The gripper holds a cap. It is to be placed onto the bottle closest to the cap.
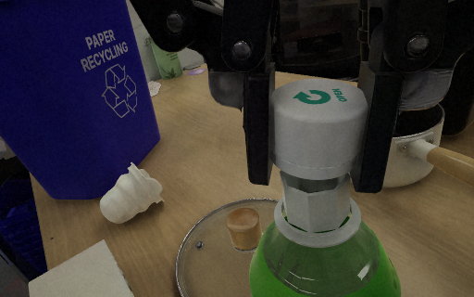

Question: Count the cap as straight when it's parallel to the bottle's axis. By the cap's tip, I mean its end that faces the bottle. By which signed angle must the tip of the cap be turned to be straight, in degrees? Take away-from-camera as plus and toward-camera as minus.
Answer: -4°
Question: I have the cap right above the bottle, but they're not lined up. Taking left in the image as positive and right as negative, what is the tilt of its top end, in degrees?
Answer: -7°
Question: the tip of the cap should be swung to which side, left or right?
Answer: right
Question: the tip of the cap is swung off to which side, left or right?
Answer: left
